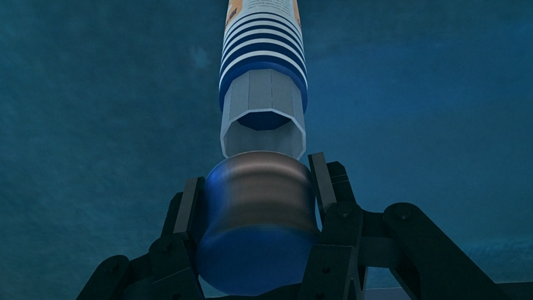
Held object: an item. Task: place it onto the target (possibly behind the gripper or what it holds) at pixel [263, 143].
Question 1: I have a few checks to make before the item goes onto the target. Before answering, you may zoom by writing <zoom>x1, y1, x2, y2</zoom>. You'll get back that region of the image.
<zoom>70, 20, 350, 300</zoom>
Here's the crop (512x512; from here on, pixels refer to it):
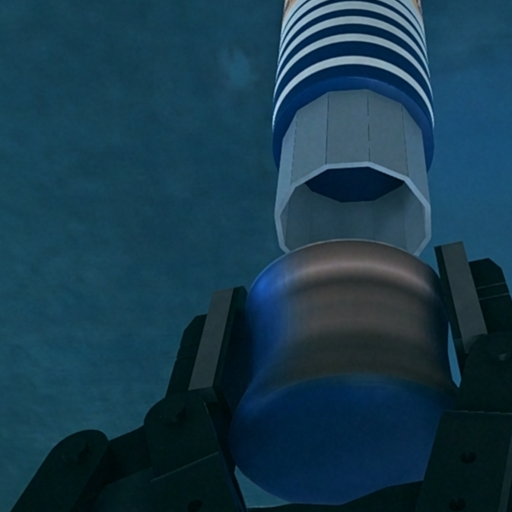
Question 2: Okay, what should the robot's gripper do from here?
Swing the item's back end 2° left and 4° toward the camera, pivoting on its leading end. Shift the item 1.7 mm right and 3.1 mm toward the camera. Then push it straight on.
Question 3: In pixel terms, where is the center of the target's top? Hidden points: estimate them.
[353, 226]
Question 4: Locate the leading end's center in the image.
[346, 311]
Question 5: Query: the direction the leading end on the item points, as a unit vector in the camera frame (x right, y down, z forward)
[-0.04, -0.69, 0.72]
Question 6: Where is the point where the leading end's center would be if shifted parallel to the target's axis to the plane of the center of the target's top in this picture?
[347, 235]
